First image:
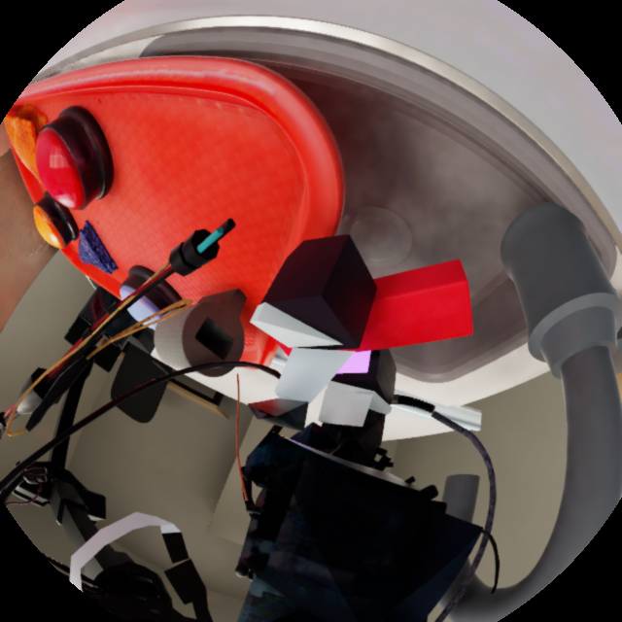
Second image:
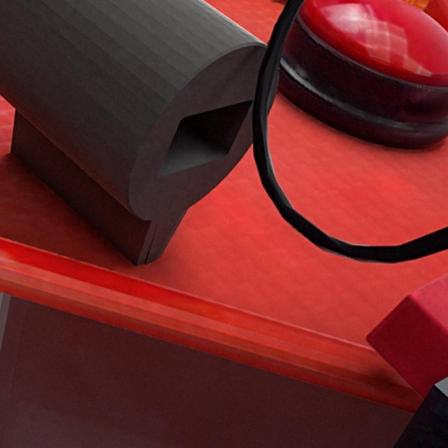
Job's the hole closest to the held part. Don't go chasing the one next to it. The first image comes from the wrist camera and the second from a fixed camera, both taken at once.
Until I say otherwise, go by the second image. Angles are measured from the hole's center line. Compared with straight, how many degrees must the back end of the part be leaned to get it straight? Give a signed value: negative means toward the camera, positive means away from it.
-4°
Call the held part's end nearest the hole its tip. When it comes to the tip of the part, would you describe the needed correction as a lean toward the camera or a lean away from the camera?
Away
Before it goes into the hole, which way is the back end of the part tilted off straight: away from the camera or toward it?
The back end is tilted 4° away from the camera.
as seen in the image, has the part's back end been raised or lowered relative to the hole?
it's been lowered.
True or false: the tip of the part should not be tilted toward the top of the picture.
True
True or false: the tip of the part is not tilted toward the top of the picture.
False
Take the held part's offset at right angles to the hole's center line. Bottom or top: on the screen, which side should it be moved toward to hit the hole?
top
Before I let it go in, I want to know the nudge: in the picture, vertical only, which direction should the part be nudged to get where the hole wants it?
Up
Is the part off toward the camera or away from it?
away
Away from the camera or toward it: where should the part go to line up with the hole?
Toward it
